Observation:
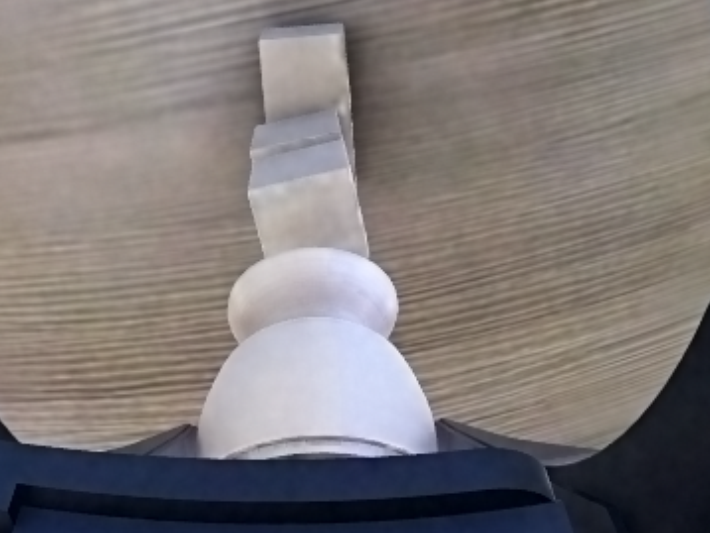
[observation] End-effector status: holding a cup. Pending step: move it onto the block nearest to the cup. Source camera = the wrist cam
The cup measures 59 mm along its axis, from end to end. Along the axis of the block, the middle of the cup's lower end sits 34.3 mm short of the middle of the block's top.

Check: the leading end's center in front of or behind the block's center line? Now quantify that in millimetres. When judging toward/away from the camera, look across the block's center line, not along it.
7.4 mm behind
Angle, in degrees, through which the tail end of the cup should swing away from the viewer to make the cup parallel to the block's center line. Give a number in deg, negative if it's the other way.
-15
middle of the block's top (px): [309, 227]
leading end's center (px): [312, 308]
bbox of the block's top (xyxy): [245, 167, 371, 283]
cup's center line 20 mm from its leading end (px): [314, 368]
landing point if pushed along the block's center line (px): [310, 251]
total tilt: 15°
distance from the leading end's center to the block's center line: 7.4 mm
